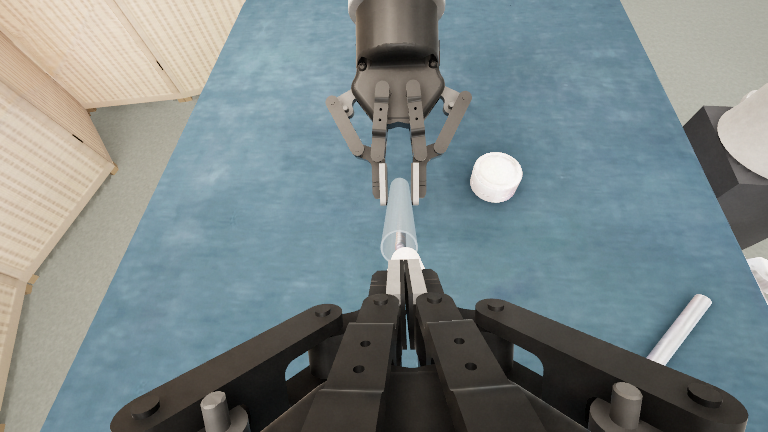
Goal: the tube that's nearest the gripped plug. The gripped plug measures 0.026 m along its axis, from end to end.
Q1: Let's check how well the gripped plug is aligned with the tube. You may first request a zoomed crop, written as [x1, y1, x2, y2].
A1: [350, 190, 450, 290]
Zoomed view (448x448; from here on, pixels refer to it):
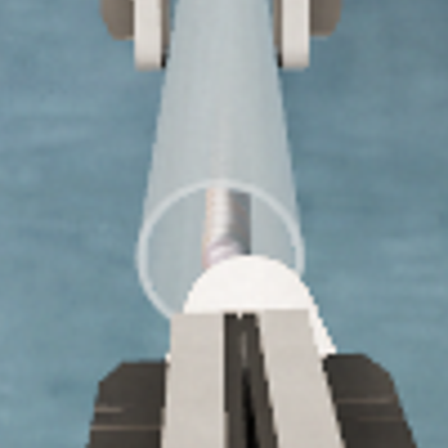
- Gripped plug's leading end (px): (249, 313)
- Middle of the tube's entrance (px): (220, 260)
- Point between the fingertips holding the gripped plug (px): (246, 428)
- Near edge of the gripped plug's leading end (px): (247, 253)
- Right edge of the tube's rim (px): (294, 258)
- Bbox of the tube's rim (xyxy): [147, 189, 293, 329]
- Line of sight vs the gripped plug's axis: 23.8°
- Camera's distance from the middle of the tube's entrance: 19.3 cm
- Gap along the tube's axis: 10.6 mm
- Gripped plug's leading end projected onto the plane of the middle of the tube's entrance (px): (247, 281)
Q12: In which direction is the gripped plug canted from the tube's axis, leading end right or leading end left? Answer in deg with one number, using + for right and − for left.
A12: +0.3
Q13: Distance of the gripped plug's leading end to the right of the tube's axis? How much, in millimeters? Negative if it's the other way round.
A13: +3.3
